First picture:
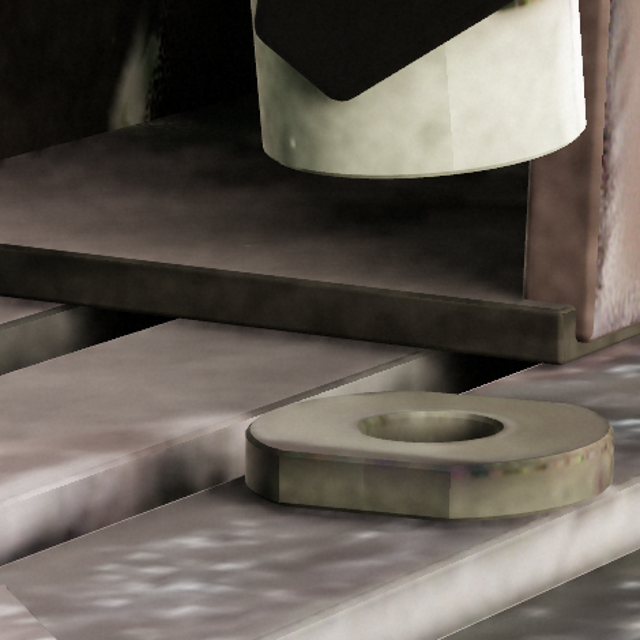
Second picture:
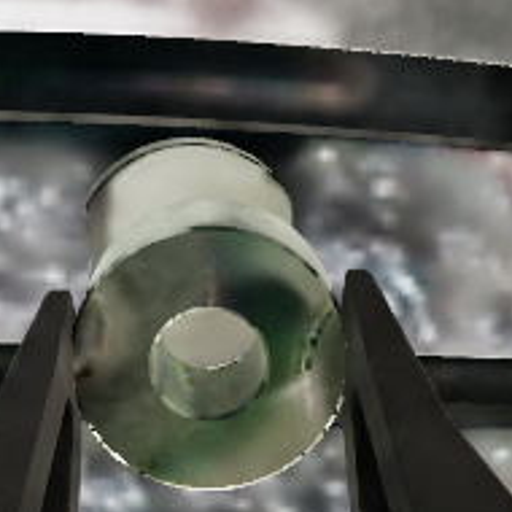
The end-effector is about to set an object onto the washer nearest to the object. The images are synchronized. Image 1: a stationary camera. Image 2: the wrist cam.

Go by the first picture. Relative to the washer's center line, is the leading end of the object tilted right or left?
Right
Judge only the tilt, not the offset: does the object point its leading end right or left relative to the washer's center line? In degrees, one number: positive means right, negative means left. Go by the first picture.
4
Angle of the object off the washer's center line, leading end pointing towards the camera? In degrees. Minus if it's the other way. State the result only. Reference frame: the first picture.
-5
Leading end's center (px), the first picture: (425, 137)
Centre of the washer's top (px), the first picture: (430, 426)
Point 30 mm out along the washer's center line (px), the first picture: (429, 190)
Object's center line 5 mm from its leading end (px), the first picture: (422, 98)
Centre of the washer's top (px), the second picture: (191, 261)
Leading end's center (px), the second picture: (209, 321)
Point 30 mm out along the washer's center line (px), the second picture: (206, 310)
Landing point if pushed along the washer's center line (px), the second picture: (189, 259)
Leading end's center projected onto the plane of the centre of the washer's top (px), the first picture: (426, 426)
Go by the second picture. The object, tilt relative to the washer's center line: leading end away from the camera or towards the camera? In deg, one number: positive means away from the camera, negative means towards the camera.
3
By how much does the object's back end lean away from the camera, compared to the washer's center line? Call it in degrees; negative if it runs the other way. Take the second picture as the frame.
-3
